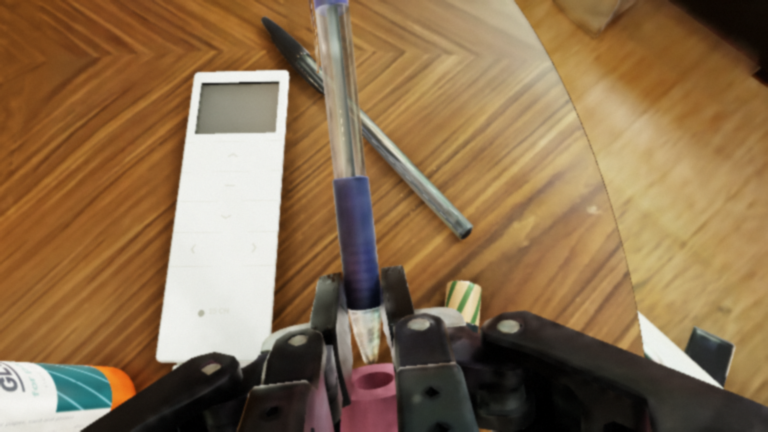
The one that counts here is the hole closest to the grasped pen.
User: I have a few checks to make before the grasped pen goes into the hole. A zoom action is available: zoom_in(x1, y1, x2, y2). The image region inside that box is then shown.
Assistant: zoom_in(300, 230, 490, 420)
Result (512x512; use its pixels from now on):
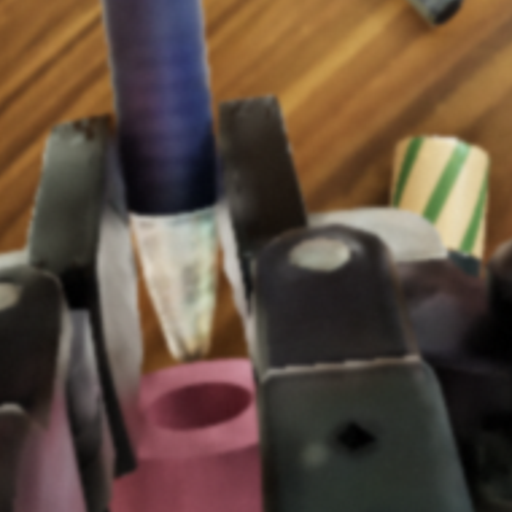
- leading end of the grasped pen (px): (191, 357)
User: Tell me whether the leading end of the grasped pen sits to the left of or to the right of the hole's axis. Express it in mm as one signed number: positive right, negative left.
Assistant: 0
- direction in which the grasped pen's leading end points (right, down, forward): [0.10, 0.98, 0.16]
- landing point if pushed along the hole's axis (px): (196, 399)
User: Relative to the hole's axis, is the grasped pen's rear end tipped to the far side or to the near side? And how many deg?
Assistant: near side, 5 deg
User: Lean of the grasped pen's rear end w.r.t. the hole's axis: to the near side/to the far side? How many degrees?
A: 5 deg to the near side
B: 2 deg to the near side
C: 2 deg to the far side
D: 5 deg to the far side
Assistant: A
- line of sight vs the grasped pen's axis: 65 deg
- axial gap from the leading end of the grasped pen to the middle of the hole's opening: 5 mm
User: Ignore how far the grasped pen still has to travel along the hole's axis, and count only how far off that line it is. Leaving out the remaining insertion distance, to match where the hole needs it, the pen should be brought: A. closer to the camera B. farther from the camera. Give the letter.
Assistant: A
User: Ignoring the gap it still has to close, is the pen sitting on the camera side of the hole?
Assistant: No
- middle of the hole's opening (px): (199, 405)
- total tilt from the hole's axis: 5 deg
